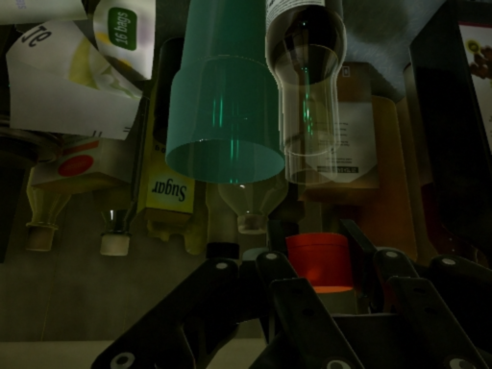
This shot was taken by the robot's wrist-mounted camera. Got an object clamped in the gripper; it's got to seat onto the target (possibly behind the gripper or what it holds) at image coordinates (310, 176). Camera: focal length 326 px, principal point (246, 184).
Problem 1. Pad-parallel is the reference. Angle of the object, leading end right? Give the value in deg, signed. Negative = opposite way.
0
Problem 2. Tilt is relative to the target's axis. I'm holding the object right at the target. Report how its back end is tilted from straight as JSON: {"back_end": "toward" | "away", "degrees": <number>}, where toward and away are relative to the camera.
{"back_end": "toward", "degrees": 5}
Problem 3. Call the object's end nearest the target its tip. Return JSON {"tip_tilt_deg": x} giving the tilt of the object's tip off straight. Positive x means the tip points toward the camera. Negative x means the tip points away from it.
{"tip_tilt_deg": -5}
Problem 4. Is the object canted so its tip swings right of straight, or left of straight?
Left
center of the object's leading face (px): (313, 241)
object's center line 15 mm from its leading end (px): (316, 273)
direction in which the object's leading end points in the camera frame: [-0.01, -0.92, 0.40]
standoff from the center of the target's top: 32.7 mm
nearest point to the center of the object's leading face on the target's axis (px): (314, 241)
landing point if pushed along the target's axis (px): (310, 176)
